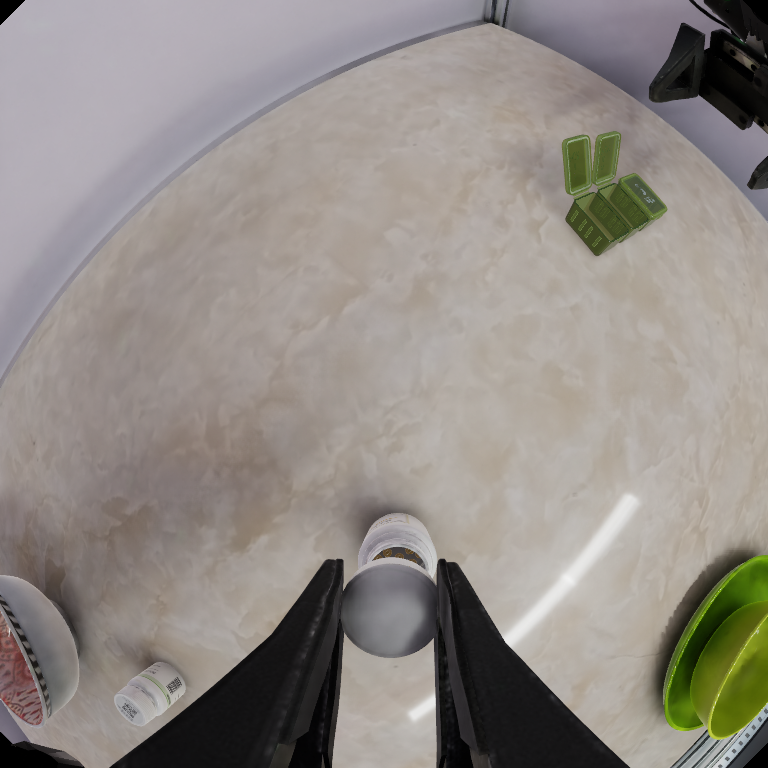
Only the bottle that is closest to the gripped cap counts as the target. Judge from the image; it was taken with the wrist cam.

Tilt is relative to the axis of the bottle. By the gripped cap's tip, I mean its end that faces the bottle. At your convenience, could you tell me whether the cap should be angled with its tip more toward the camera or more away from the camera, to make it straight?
Toward
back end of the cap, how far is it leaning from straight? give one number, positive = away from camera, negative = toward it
-7°
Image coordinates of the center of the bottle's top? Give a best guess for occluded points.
(397, 573)
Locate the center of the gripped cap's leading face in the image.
(391, 601)
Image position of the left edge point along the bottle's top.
(364, 572)
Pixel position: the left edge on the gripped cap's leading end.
(343, 599)
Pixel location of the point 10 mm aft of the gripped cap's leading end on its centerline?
(390, 610)
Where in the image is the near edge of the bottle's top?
(398, 543)
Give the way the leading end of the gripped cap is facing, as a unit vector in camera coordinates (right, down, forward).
[0.03, 0.34, 0.94]
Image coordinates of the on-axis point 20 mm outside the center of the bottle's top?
(397, 590)
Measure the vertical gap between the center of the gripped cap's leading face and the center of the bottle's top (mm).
29.8
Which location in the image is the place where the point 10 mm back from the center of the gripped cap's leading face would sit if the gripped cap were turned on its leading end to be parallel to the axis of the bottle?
(390, 614)
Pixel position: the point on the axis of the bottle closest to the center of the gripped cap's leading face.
(396, 601)
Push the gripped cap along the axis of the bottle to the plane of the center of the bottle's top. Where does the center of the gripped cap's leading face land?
(392, 574)
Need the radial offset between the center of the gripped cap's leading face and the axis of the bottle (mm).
1.7
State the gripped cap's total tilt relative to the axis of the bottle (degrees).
7
